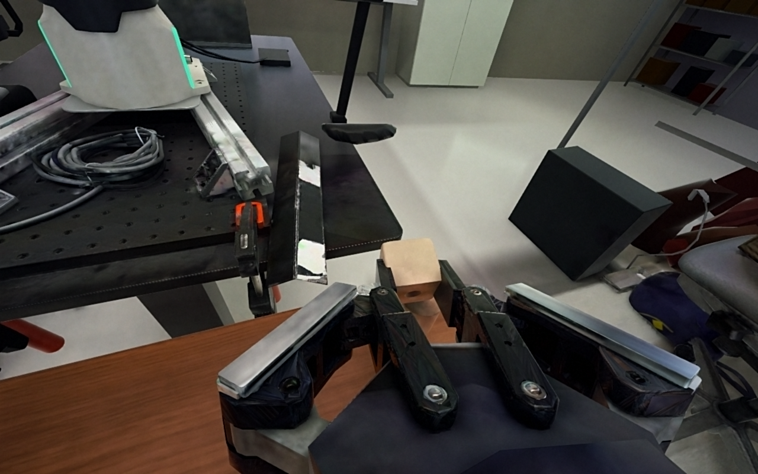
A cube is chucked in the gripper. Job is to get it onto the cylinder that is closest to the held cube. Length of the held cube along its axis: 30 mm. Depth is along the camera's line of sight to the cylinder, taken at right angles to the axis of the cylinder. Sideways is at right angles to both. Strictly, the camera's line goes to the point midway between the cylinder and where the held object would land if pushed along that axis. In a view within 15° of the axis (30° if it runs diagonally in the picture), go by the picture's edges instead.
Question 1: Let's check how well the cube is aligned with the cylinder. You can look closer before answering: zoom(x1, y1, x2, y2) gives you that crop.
zoom(320, 210, 480, 370)
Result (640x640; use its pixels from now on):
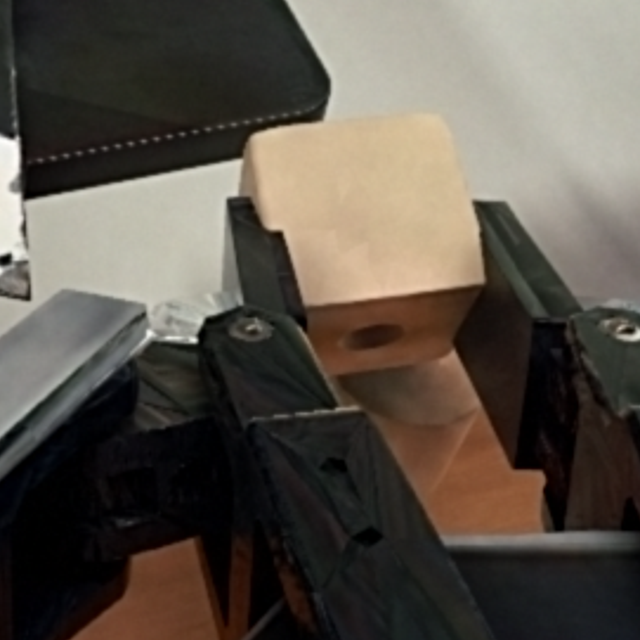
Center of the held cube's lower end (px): (338,289)
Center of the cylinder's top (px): (408,344)
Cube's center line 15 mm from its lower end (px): (352,249)
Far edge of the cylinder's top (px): (429,277)
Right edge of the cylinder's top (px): (495,377)
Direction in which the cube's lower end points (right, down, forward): [-0.06, 0.53, 0.85]
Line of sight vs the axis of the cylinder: 37°
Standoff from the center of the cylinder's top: 6.5 mm
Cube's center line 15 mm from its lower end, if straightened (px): (356,230)
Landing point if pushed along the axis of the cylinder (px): (331,313)
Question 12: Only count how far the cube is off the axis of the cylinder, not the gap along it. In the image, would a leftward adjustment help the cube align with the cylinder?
No
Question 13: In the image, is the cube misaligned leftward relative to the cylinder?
Yes
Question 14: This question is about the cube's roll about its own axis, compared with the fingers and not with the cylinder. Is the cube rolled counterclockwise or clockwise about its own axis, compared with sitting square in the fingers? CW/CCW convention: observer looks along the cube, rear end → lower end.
Counterclockwise
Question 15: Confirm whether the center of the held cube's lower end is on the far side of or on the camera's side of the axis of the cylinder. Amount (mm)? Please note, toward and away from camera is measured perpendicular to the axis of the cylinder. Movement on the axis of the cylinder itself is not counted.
0.4 mm to the far side
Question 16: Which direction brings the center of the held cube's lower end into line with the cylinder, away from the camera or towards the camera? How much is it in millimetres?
0.4 mm towards
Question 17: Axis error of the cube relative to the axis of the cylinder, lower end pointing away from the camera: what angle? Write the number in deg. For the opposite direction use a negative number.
+13
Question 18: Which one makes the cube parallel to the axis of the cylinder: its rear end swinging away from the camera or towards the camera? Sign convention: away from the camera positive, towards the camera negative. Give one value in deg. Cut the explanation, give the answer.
+13
